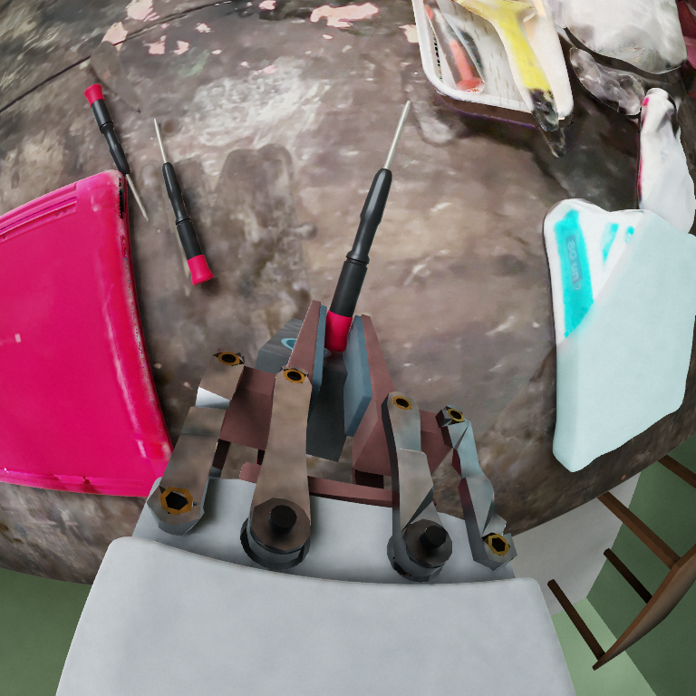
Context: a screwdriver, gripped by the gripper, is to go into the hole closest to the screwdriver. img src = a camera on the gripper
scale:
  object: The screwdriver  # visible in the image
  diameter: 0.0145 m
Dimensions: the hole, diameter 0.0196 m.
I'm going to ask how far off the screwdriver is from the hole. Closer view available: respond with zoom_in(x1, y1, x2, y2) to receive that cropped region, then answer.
zoom_in(260, 230, 420, 390)
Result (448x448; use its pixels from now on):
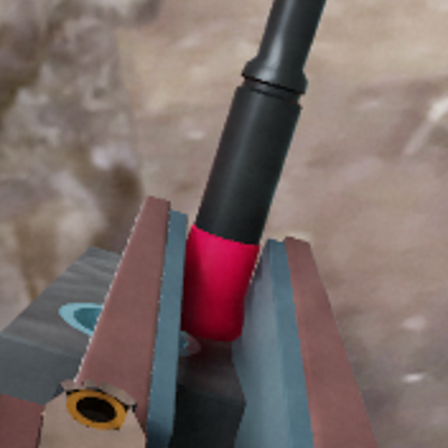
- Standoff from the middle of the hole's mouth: 4 mm

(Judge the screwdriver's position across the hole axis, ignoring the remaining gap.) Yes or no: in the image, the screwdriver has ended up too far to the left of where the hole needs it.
No

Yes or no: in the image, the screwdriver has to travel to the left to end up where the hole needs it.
Yes
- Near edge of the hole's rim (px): x=123, y=343
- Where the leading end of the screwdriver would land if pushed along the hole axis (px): x=192, y=346
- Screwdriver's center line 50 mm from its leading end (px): x=290, y=30
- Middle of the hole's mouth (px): x=130, y=328
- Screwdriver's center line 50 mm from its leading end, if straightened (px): x=287, y=29
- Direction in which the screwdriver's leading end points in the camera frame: [-0.29, 0.93, 0.23]
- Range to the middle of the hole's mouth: 15.8 cm
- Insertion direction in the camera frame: [-0.29, 0.93, 0.22]

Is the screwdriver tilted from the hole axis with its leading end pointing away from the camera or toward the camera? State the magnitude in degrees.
Away, 1 degree
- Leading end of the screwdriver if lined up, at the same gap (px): x=136, y=307
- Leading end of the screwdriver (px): x=198, y=326
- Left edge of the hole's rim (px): x=73, y=312
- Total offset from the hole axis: 11 mm
